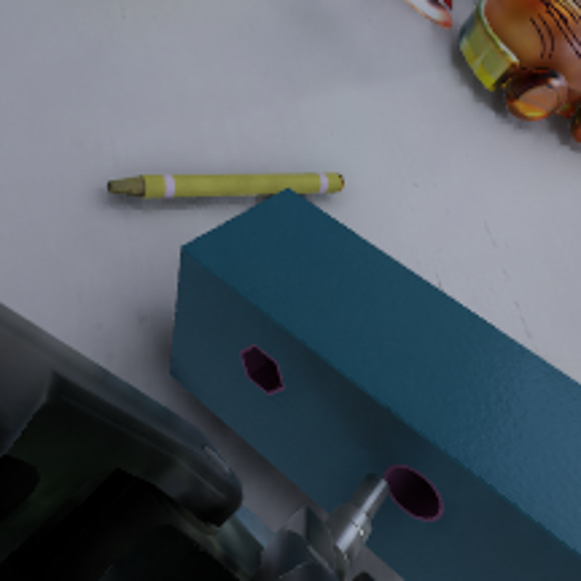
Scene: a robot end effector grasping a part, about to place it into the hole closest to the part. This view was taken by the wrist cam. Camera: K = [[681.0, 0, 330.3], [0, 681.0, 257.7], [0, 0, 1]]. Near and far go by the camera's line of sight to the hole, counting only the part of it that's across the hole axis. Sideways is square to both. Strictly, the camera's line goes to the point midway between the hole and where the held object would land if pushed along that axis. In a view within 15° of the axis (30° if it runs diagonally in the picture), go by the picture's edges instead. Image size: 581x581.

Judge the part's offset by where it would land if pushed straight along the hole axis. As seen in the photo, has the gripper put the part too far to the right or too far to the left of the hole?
It has put it too far to the left.

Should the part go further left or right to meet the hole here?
right

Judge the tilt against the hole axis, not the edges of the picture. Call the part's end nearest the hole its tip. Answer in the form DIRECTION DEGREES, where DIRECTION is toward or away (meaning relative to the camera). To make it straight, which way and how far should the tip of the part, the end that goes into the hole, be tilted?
toward 6.1

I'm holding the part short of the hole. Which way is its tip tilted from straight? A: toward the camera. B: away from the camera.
B

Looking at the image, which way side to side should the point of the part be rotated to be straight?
Right

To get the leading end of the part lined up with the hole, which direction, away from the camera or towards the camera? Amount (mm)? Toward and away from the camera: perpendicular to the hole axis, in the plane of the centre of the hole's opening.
2.0 mm away

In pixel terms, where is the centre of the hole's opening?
[412, 493]

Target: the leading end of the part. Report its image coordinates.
[377, 484]

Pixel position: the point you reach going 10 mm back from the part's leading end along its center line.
[356, 515]

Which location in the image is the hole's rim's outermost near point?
[424, 479]

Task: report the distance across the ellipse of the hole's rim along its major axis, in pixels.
64

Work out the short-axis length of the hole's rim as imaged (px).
35

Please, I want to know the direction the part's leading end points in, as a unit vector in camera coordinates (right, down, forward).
[0.50, -0.41, 0.76]

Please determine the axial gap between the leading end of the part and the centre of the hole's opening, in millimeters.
5.9

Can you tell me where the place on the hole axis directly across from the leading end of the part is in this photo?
[398, 510]

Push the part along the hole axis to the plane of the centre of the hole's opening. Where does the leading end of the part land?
[392, 467]
